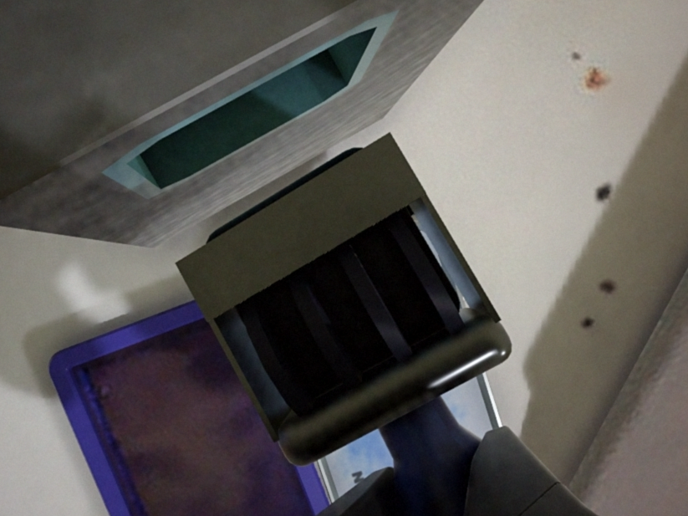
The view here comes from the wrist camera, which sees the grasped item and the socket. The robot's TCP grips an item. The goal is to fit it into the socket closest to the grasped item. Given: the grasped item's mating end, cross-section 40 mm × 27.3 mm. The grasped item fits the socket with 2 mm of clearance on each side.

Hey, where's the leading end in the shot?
(285, 194)

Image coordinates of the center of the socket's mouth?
(255, 118)

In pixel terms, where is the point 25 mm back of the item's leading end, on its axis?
(353, 315)

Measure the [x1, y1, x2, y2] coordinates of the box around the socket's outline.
[121, 18, 381, 191]

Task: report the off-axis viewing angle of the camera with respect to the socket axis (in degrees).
76.2

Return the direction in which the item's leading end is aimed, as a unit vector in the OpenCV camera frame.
[-0.49, -0.87, 0.08]

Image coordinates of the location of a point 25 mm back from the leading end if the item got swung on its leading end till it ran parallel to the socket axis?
(353, 313)

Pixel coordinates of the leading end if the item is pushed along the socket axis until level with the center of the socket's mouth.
(244, 124)

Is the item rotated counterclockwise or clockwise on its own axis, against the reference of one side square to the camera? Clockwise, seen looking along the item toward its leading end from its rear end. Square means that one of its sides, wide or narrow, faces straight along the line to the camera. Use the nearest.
Counterclockwise

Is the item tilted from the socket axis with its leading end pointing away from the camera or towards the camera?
Away

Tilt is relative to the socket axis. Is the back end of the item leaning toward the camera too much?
Yes

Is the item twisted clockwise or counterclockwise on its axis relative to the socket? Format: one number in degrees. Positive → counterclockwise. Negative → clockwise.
12.3

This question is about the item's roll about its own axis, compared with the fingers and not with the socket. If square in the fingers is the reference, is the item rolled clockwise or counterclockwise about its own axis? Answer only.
Clockwise
